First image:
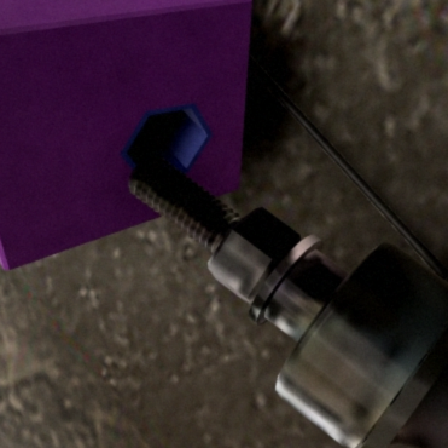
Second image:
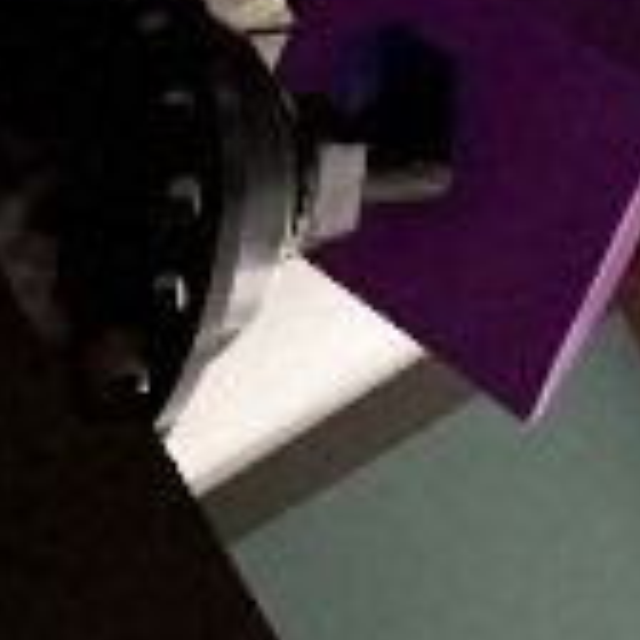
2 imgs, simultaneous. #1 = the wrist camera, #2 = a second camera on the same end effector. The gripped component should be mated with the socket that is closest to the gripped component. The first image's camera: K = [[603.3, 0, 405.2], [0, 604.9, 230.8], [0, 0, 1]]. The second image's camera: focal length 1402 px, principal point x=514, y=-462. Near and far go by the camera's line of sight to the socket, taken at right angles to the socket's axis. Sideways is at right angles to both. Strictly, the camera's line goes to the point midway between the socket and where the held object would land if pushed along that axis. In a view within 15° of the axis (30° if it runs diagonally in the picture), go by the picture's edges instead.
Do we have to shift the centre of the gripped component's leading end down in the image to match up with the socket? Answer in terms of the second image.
No
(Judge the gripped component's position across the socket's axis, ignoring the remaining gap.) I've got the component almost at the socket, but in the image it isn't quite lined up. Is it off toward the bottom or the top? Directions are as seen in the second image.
bottom
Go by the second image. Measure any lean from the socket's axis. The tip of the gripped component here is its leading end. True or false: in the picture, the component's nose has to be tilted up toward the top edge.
True
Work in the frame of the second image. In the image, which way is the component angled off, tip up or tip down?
Tip down
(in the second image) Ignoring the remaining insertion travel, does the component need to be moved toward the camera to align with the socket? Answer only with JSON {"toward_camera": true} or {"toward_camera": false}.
{"toward_camera": false}
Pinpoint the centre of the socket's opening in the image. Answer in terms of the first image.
x=168, y=143
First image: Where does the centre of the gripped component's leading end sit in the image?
x=143, y=172
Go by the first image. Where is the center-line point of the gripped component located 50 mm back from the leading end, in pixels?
x=392, y=358
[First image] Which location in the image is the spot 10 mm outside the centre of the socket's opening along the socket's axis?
x=199, y=176
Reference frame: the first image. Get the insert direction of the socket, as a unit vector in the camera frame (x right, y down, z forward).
[-0.67, -0.62, 0.41]
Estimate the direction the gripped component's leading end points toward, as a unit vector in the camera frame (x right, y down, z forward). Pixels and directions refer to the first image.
[-0.81, -0.58, 0.08]
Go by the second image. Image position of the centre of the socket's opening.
x=400, y=90
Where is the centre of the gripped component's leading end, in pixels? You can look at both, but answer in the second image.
x=428, y=163
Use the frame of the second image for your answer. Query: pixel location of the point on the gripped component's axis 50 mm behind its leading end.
x=67, y=192
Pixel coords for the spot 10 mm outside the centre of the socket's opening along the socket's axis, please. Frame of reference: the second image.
x=360, y=121
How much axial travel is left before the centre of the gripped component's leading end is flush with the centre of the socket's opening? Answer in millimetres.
6.6 mm
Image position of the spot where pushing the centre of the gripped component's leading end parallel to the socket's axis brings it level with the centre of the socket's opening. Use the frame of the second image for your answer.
x=453, y=140
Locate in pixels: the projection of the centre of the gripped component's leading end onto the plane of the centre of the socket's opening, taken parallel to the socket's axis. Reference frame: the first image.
x=123, y=149
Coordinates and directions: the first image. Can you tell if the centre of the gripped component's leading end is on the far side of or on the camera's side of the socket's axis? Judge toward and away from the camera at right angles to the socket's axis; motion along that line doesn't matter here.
Camera's side
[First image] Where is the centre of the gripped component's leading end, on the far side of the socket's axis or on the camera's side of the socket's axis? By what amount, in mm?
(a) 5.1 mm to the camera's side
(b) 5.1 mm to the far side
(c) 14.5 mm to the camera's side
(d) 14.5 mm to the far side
a
